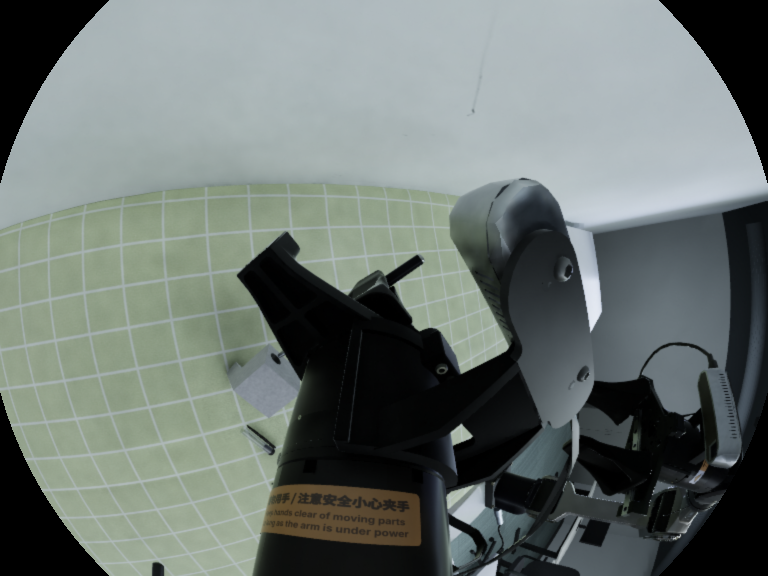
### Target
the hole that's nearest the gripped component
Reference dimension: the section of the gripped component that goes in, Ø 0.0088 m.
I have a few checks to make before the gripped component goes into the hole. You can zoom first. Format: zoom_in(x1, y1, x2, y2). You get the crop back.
zoom_in(230, 320, 330, 420)
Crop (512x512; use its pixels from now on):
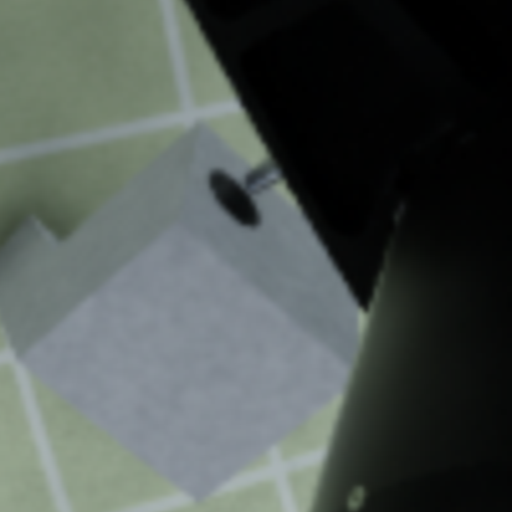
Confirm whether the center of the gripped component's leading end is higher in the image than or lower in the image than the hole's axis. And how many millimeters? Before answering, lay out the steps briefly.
Leading end at [249, 186], hole at [234, 198]
Gap along the axis ≈ 3.6 mm
Pushed straight in, it lands at [234, 199]
Its miss has a component of 0.2 px toward the bottom of the picture
Scale that way ≈ 6.44 px/mm
Offset = 0.2 / 6.44 = 0.0 mm
So: 0.0 mm
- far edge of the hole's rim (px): [244, 190]
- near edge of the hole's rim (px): [224, 207]
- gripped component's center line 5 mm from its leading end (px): [272, 170]
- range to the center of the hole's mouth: 22.6 cm
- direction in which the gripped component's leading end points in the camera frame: [-0.82, 0.56, 0.07]
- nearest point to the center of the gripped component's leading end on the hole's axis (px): [249, 185]
